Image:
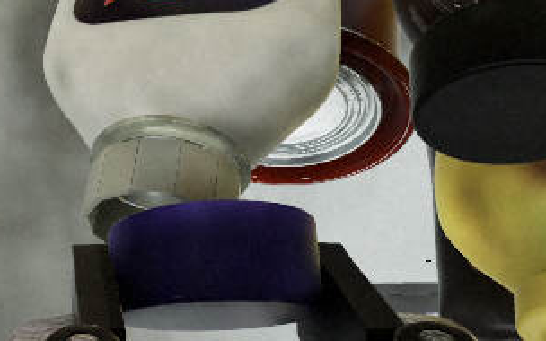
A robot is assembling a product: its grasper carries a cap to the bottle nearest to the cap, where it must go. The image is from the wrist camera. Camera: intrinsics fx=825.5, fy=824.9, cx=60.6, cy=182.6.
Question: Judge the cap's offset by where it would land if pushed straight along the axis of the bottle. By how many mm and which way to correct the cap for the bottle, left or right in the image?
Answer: 10.4 mm left
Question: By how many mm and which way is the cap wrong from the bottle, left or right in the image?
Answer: 10.4 mm right
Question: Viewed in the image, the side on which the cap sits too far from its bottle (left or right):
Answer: Right
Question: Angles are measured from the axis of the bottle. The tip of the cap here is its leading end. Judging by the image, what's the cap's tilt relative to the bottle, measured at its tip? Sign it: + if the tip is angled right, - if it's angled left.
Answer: -10.7°
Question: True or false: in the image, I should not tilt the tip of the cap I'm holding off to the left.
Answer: True
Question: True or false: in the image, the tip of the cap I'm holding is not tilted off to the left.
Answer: False
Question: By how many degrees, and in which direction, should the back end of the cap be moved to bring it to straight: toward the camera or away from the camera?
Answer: 13.4°, toward the camera
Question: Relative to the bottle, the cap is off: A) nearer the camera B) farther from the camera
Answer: A
